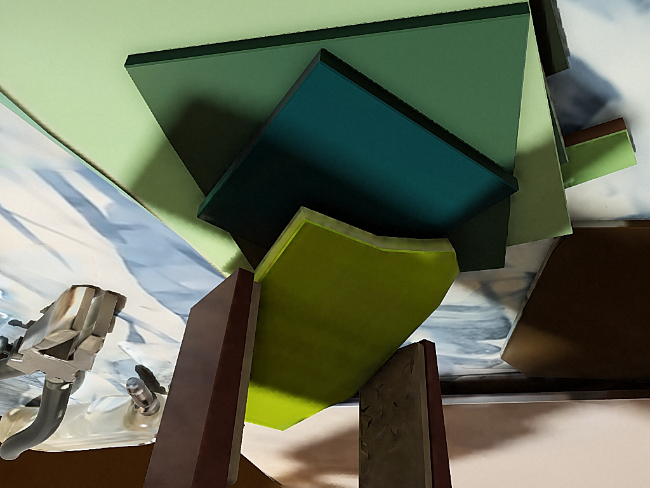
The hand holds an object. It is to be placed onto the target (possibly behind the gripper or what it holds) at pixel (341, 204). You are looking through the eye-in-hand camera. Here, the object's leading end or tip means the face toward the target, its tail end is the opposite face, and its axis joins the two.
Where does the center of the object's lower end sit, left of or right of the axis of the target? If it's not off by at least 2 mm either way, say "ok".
left
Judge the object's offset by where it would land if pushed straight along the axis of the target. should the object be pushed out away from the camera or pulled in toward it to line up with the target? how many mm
pulled in toward the camera, 25.7 mm
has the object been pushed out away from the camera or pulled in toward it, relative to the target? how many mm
pushed out away from the camera, 25.7 mm
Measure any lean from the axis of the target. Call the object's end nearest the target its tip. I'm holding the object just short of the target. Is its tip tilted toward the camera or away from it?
Away from the camera.
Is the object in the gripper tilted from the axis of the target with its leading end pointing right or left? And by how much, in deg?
13° left
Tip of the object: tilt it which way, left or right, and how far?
13° to the right
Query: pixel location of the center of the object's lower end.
[315, 321]
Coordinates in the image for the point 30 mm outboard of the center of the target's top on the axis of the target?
[333, 328]
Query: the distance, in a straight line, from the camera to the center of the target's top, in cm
12.4 cm
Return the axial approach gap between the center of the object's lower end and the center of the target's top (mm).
16.0
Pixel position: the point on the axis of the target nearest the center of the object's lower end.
[337, 266]
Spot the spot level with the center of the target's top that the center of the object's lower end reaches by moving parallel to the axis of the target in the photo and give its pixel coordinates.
[320, 265]
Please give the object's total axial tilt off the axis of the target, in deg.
22
